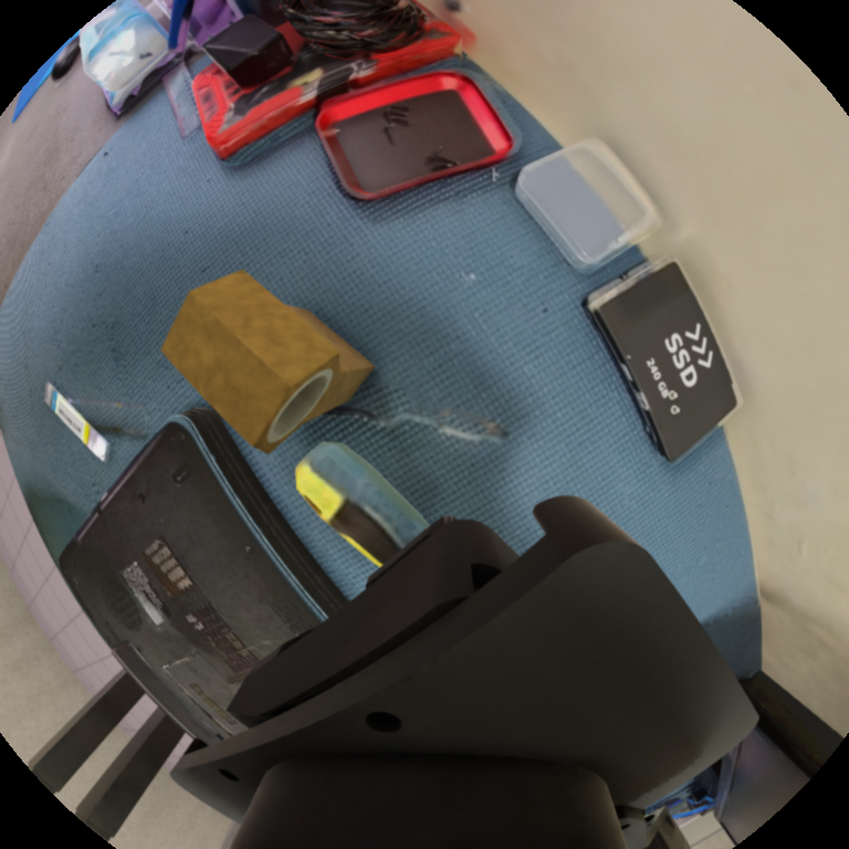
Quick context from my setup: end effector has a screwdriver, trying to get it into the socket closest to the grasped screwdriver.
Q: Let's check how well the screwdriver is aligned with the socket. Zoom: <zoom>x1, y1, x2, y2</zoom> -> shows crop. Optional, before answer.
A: <zoom>180, 340, 470, 630</zoom>
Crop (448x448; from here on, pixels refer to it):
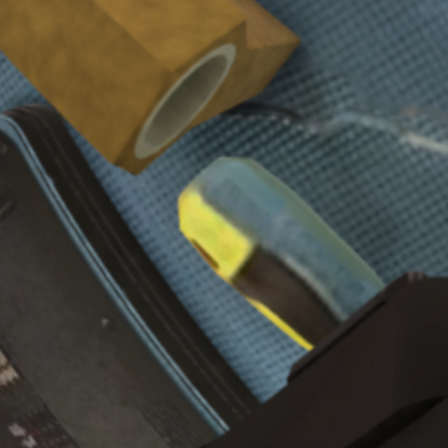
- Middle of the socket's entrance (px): (186, 102)
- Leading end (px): (196, 175)
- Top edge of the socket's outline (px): (227, 56)
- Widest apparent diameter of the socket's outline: 122 px
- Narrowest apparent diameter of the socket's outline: 31 px
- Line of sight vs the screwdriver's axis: 83°
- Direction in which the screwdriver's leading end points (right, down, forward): [-0.72, -0.69, -0.04]
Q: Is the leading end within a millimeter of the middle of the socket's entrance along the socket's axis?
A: No
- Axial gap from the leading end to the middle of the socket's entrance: 12 mm
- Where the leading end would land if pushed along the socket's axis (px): (158, 141)
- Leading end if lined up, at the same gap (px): (226, 137)
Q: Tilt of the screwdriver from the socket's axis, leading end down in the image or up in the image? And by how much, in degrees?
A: Up, 4°
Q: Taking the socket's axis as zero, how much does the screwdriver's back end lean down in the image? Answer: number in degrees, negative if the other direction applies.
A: +4
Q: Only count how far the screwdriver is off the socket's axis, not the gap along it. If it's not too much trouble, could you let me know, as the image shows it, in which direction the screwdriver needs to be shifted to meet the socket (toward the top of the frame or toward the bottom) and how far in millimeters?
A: Toward the top of the frame, 11 mm
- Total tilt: 4°
